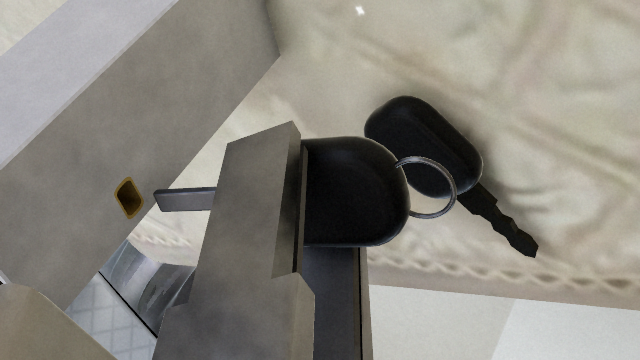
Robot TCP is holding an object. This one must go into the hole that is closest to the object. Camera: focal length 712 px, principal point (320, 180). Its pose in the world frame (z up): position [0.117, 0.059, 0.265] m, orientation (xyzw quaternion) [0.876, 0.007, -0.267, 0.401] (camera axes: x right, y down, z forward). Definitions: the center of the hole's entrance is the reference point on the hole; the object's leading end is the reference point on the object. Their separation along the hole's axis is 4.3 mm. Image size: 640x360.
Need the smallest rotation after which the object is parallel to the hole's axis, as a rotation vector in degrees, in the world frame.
[0, -12, -11]

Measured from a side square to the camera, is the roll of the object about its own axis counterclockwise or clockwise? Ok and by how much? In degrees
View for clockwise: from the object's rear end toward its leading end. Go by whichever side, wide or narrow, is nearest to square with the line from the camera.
counterclockwise, 32.2°

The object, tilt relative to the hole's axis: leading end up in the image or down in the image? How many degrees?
down, 15.5°

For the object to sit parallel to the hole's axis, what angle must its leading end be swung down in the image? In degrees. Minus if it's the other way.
-15.5

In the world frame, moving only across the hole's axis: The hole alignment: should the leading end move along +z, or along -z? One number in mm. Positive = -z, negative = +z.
-4.1

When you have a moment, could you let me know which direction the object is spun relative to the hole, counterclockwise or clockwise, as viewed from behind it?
Clockwise

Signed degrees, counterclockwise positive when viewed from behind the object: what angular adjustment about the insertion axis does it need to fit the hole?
+12.9

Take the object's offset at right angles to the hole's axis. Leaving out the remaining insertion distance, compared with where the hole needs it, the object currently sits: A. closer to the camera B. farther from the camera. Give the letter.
B

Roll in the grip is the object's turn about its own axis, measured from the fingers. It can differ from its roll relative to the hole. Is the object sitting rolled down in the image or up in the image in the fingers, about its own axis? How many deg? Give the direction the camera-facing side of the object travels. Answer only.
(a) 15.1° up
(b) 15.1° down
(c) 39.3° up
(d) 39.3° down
a

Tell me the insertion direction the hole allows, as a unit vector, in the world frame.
[-1.00, 0.00, 0.00]

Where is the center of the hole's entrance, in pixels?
(129, 198)

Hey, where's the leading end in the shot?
(158, 200)

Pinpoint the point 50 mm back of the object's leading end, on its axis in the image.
(336, 192)

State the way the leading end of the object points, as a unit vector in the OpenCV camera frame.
[-0.88, 0.05, 0.47]

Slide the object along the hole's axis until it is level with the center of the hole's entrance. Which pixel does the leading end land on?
(145, 196)
